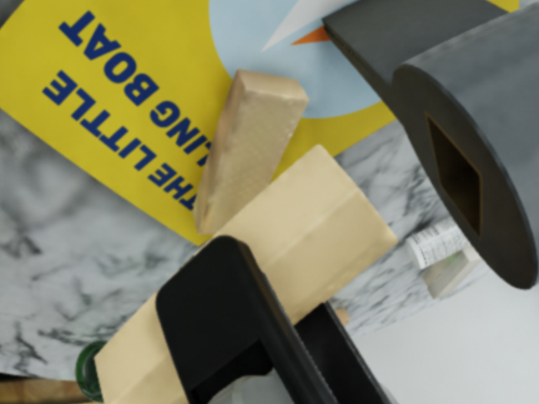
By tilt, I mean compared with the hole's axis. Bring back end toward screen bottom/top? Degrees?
Toward screen top, 9.2°

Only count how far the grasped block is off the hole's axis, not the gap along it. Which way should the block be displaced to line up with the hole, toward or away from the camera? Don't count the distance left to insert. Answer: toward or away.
away

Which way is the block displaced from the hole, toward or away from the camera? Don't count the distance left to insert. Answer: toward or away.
toward

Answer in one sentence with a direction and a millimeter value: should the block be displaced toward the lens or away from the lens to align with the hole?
It should be displaced 5.7 mm away from the lens.

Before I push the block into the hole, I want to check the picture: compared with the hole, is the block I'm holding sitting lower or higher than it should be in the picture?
higher

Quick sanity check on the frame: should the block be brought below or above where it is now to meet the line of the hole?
Below
